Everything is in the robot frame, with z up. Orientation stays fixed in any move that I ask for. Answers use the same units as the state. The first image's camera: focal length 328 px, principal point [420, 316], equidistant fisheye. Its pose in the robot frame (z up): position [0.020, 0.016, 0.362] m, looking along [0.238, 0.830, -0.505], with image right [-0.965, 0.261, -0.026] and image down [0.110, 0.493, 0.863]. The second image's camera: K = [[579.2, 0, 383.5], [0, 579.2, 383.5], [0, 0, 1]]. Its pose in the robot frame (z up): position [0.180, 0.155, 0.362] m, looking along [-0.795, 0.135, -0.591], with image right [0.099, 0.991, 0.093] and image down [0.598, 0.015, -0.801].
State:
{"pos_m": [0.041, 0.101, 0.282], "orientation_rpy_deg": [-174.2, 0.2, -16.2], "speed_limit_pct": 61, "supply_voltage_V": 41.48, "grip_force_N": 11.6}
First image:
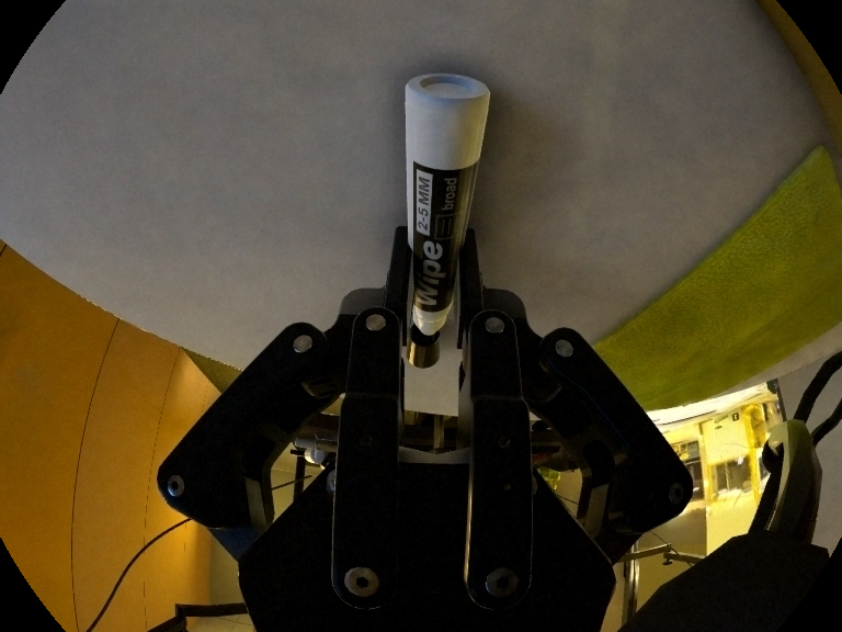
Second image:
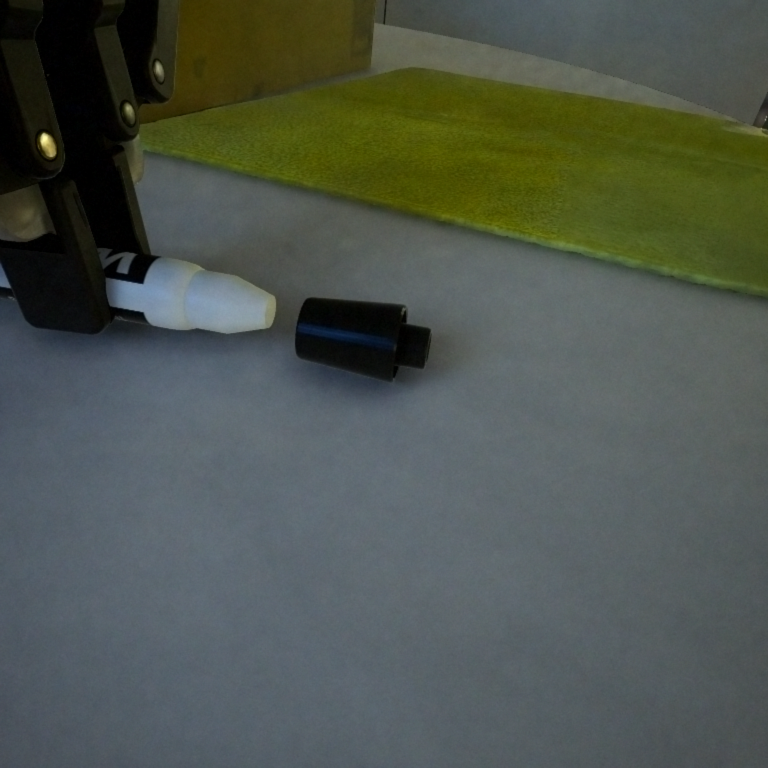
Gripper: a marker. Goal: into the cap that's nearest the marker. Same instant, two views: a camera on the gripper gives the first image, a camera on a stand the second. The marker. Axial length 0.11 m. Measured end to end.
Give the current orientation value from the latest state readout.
[-174.2, 0.2, -16.2]
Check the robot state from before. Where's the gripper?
[0.041, 0.101, 0.282]
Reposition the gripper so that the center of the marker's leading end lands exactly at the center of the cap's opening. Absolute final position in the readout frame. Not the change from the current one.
[0.045, 0.110, 0.280]
